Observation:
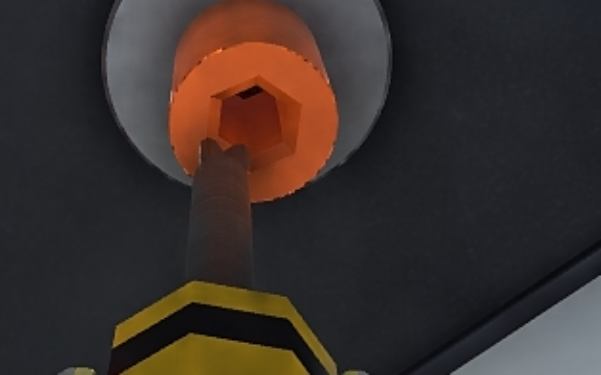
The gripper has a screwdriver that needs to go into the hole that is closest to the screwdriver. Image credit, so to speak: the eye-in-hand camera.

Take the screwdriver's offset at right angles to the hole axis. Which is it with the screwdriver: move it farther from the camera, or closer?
Move it closer to the camera, 5.5 mm.
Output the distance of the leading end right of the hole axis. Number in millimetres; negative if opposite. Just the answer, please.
-5.6
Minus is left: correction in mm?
5.6 mm
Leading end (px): (221,158)
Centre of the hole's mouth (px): (253,125)
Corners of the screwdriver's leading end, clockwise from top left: (203,133), (248,142), (239,183), (195,175)
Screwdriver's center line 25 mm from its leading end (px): (220,223)
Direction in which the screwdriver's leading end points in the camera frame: [0.00, -0.38, 0.92]
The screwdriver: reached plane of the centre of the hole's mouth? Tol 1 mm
Yes
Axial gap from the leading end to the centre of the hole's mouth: 0.3 mm
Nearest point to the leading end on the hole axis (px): (253,125)
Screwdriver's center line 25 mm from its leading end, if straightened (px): (223,223)
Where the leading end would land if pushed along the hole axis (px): (221,158)
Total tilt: 1°
